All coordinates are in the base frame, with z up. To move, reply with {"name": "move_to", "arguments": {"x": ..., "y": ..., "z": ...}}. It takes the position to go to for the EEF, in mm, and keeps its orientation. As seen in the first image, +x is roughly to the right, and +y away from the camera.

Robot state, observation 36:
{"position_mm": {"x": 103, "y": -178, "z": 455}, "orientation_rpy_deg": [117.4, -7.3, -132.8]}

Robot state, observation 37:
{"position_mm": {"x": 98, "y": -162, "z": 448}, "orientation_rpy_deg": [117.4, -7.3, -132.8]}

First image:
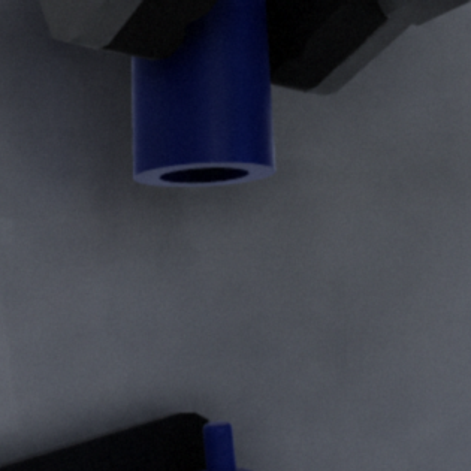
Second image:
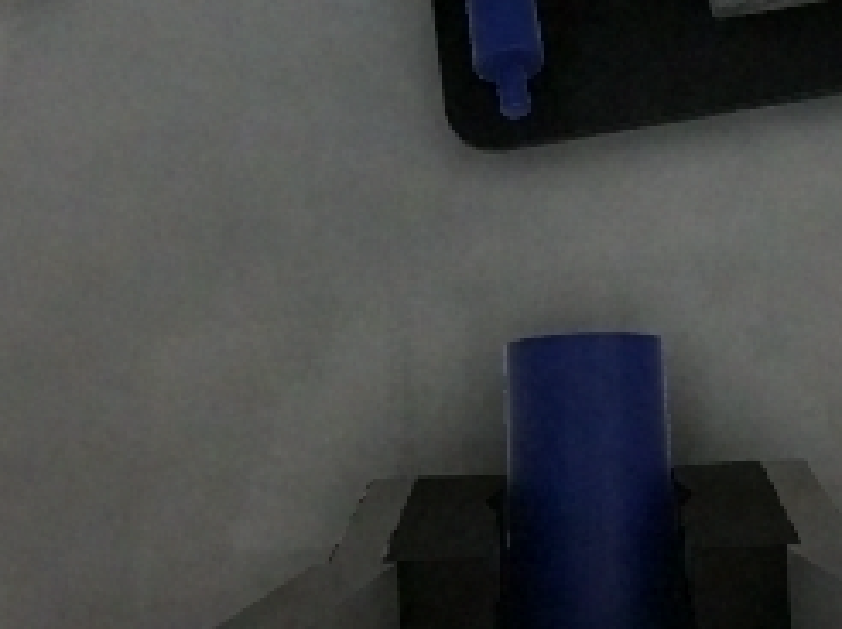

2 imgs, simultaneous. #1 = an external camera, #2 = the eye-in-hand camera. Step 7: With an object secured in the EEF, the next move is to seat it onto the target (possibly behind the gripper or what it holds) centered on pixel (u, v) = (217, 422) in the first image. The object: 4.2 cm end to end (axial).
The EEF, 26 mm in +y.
{"name": "move_to", "arguments": {"x": 98, "y": -136, "z": 448}}
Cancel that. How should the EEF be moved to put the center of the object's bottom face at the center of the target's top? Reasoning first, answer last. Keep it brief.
Now at {"x": 98, "y": -162, "z": 448}
Move by {"x": -3, "y": 8, "z": -35}
x: 98 - 3 = 95
y: -162 + 8 = -154
z: 448 - 35 = 413
So: {"name": "move_to", "arguments": {"x": 95, "y": -154, "z": 413}}
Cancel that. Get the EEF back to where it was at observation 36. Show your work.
Now at {"x": 98, "y": -162, "z": 448}
Move by {"x": 5, "y": -16, "z": 7}
x: 98 + 5 = 103
y: -162 - 16 = -178
z: 448 + 7 = 455
So: {"name": "move_to", "arguments": {"x": 103, "y": -178, "z": 455}}
